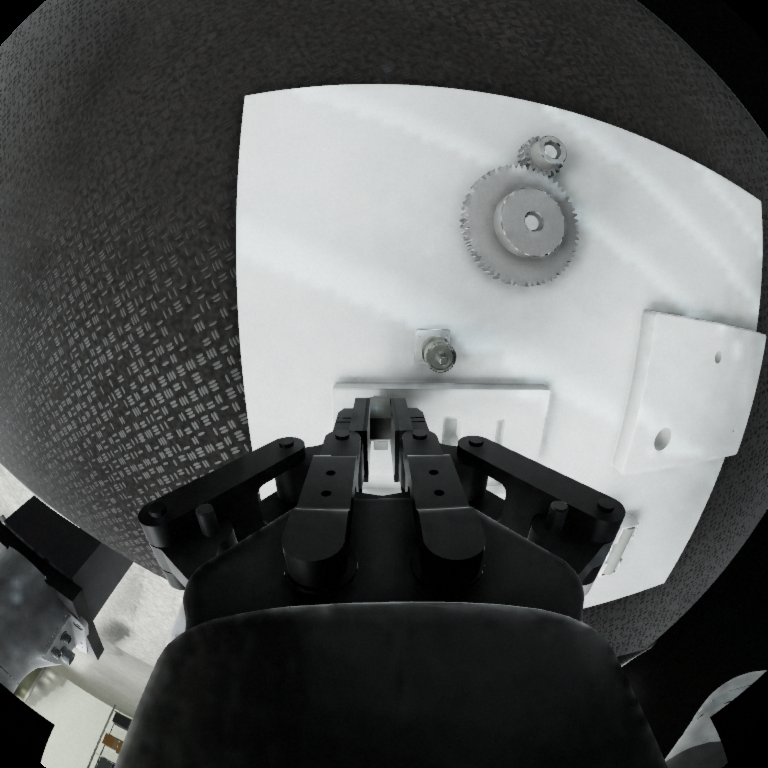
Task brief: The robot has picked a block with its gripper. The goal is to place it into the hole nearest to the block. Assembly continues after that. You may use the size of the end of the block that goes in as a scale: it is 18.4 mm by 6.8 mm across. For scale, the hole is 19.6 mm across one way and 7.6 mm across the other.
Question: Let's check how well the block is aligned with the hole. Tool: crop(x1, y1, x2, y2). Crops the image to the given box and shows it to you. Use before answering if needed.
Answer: crop(280, 320, 440, 480)
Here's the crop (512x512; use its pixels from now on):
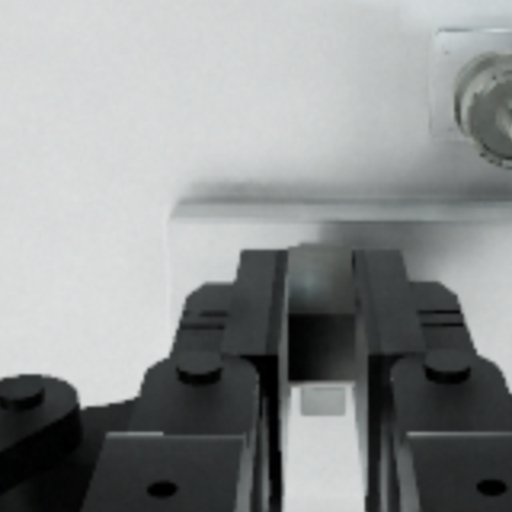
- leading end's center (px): [321, 299]
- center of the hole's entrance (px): [323, 363]
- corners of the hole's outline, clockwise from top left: [300, 307], [348, 308], [345, 416], [300, 415]
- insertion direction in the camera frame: [-0.01, -0.30, 0.95]
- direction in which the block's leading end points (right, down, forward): [-0.01, -0.18, 0.98]
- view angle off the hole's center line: 25 deg
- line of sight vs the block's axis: 15 deg
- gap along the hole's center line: 2.5 mm
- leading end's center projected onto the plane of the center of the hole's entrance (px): [321, 293]

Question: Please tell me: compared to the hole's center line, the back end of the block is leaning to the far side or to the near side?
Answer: near side

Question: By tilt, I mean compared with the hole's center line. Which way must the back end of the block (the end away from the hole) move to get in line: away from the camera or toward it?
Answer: Away from the camera

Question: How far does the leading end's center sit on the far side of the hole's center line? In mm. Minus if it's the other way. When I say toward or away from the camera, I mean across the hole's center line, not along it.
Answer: -12.3

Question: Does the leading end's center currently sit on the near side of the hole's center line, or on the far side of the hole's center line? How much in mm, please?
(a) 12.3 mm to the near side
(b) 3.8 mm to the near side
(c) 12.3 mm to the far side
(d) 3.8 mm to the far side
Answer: a

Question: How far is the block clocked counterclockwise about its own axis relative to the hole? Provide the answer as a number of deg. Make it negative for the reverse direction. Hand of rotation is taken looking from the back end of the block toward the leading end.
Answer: 1
